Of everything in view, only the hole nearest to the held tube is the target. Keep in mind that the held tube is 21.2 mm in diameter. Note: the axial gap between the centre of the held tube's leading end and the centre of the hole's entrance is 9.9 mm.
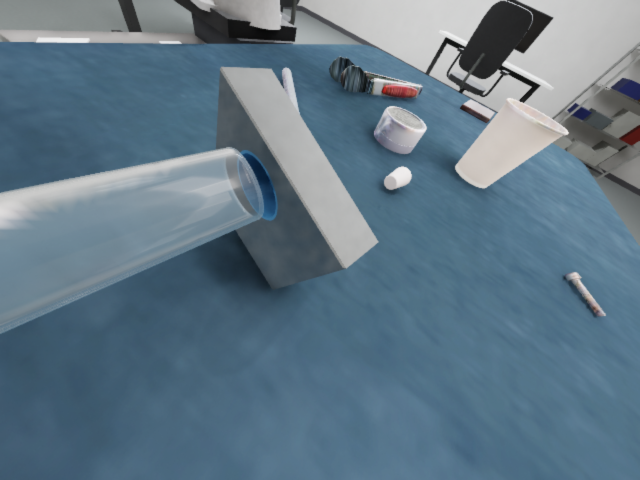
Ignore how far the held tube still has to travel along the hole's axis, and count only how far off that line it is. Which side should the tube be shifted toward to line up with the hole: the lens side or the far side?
the far side
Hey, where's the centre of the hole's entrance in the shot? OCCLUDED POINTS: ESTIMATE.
(256, 188)
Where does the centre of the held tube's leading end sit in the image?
(243, 185)
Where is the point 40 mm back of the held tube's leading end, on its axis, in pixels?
(43, 250)
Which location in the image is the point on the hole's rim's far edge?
(244, 191)
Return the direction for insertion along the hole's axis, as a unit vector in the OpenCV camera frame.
[0.71, -0.44, 0.55]
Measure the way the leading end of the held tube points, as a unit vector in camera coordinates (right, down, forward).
[0.71, -0.45, 0.55]
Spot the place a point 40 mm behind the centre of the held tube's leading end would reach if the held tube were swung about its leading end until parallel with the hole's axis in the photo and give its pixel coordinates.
(42, 249)
